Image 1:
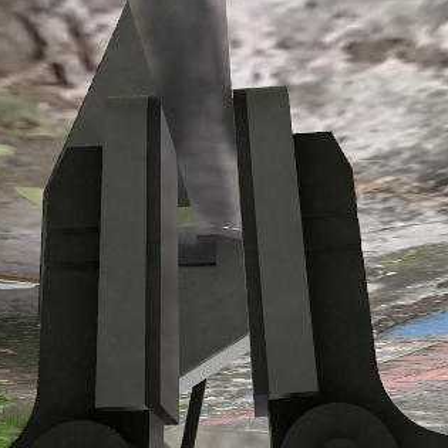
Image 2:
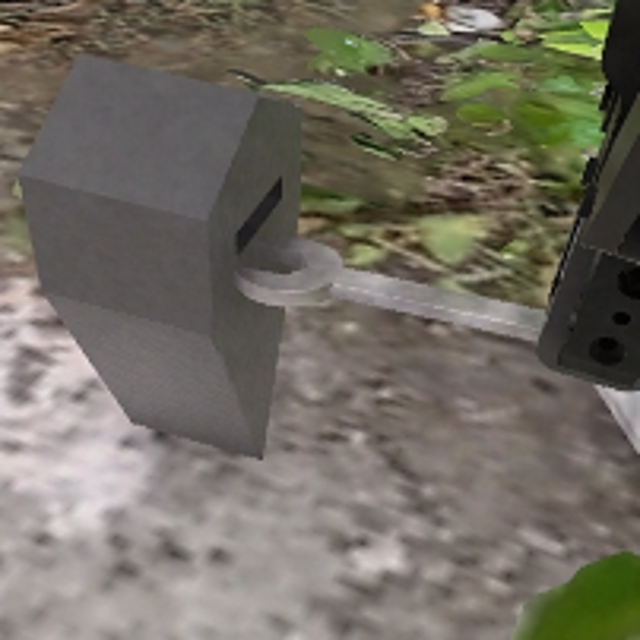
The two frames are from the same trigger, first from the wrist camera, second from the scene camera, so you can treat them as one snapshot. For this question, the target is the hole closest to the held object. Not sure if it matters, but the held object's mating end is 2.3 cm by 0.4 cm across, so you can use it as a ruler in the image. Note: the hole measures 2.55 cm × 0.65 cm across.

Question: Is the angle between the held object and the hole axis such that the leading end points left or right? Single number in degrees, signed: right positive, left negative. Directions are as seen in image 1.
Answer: 1
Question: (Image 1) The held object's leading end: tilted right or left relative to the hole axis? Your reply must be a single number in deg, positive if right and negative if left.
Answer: 1
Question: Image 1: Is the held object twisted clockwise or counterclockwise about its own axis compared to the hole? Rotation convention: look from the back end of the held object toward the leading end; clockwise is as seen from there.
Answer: clockwise
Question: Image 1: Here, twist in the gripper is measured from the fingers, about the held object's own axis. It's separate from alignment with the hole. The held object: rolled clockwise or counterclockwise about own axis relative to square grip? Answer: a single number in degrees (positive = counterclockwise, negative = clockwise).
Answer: -9
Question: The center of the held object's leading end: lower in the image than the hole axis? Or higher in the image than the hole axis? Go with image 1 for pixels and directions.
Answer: higher
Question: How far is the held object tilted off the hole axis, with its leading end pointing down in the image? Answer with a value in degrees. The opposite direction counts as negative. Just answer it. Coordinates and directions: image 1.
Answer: -2
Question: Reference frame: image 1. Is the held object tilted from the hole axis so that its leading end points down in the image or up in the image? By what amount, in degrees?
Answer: 2 deg up
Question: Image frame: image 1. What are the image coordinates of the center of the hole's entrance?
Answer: (157, 253)
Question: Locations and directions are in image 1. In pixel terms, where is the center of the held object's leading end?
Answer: (221, 239)
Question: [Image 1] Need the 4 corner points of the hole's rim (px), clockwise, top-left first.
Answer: (99, 240), (216, 236), (216, 265), (98, 269)
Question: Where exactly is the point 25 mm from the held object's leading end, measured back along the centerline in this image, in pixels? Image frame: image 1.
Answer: (216, 212)
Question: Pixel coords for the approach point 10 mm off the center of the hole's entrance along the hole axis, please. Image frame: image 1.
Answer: (153, 242)
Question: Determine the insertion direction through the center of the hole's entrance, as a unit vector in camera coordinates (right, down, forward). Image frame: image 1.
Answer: [-0.03, 0.30, 0.95]
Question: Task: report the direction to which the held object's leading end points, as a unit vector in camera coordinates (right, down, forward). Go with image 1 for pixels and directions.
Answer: [-0.02, 0.27, 0.96]
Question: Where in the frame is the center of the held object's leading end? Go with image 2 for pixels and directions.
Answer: (243, 260)
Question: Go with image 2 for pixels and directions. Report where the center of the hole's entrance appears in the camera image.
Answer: (260, 215)
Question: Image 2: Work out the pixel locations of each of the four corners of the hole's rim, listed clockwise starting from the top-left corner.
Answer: (282, 174), (282, 198), (236, 259), (235, 234)
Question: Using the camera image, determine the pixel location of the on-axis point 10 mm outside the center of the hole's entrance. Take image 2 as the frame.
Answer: (303, 225)
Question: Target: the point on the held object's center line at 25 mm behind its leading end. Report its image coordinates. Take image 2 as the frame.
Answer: (357, 285)
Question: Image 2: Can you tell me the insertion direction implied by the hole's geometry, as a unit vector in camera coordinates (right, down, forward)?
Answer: [-0.96, -0.24, 0.14]
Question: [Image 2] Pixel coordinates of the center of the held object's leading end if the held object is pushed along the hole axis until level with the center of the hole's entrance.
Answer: (233, 258)
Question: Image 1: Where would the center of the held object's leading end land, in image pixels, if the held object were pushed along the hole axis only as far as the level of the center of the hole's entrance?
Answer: (221, 241)
